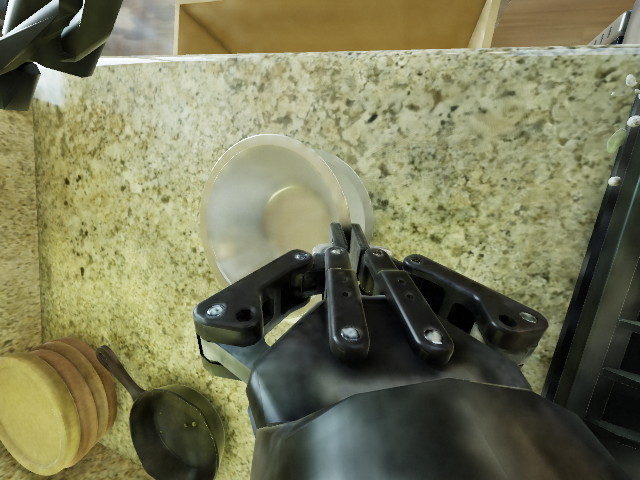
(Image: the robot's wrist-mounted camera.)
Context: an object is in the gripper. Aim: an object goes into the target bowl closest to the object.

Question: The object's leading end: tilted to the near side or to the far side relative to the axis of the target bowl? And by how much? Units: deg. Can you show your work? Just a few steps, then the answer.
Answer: Leading end at [296, 225]
30 mm back along its center line: [277, 228]
If it were straight, that would be at [282, 227]
The difference has a component of 5.2 px to the far side
At about 1.1 px/mm, that's 5.2 / 1.1 = 4.7 mm
Its back end leans asin(4.7 / 30) = 9° that way, so its leading end points to the near side
Answer: 9° to the near side
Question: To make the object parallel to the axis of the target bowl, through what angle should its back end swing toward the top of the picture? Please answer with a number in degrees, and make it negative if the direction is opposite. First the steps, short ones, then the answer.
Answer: Leading end at [296, 225]
30 mm back along its center line: [277, 228]
If it were straight, that would be at [282, 227]
The difference has a component of 0.1 px toward the bottom of the picture
At about 1.21 px/mm, that's 0.1 / 1.21 = 0.1 mm
Its back end leans asin(0.1 / 30) = 0° that way
Answer: 0
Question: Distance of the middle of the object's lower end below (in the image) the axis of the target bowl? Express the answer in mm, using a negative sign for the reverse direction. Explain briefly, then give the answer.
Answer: Leading end at [296, 225], target bowl at [298, 223]
Gap along the axis ≈ 6.1 mm
Pushed straight in, it lands at [298, 225]
Its miss has a component of 1.7 px toward the bottom of the picture
Scale that way ≈ 1.05 px/mm
Offset = 1.7 / 1.05 = 1.6 mm
Answer: 1.6
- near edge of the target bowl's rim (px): [364, 213]
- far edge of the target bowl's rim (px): [242, 232]
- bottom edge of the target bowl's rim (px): [308, 288]
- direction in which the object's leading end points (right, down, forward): [0.44, -0.13, 0.89]
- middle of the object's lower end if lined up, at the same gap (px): [296, 223]
